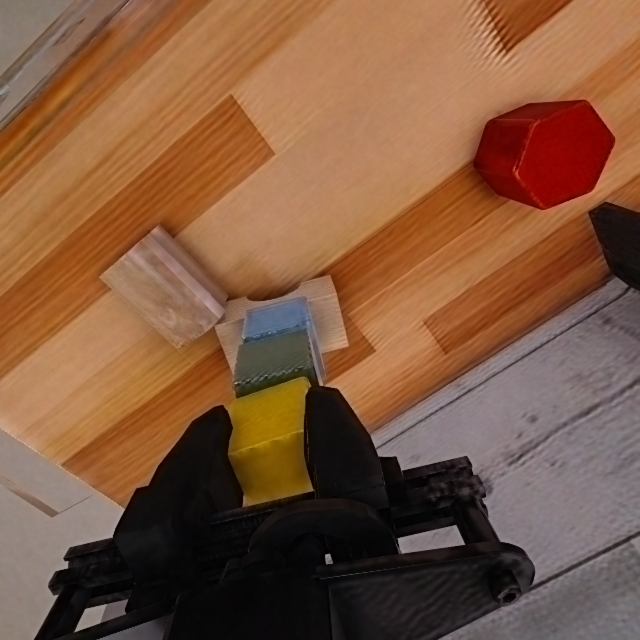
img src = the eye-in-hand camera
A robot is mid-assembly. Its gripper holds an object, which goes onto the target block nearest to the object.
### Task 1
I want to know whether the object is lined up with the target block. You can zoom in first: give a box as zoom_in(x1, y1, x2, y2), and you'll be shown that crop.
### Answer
zoom_in(200, 280, 420, 500)
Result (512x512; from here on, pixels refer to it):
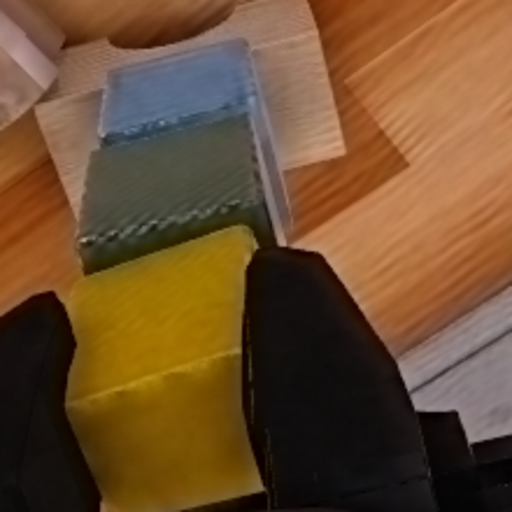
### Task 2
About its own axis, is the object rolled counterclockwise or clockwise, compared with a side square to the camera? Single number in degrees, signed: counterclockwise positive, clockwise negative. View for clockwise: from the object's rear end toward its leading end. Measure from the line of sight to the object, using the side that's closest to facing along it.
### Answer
22
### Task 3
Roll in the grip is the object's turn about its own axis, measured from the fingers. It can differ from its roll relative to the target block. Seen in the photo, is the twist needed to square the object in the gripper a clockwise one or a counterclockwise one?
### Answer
It's a clockwise twist.
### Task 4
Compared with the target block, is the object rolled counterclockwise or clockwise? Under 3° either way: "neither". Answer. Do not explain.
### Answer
Counterclockwise
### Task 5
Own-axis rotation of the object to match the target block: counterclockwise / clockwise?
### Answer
Clockwise
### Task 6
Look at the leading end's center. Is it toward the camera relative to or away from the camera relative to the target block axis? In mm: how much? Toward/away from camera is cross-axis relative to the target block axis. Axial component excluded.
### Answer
Away, 3.7 mm
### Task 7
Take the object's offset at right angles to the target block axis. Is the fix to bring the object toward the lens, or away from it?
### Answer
Toward the lens, 3.7 mm.
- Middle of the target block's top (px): (194, 297)
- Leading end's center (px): (194, 321)
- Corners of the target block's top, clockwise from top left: (70, 244), (265, 195), (307, 346), (128, 391)
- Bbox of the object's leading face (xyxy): [71, 218, 309, 415]
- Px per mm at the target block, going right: 6.5
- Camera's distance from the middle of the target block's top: 15.7 cm
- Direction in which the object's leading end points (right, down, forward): [-0.07, -0.42, 0.91]
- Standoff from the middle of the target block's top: 1.2 mm
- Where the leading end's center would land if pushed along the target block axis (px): (194, 316)
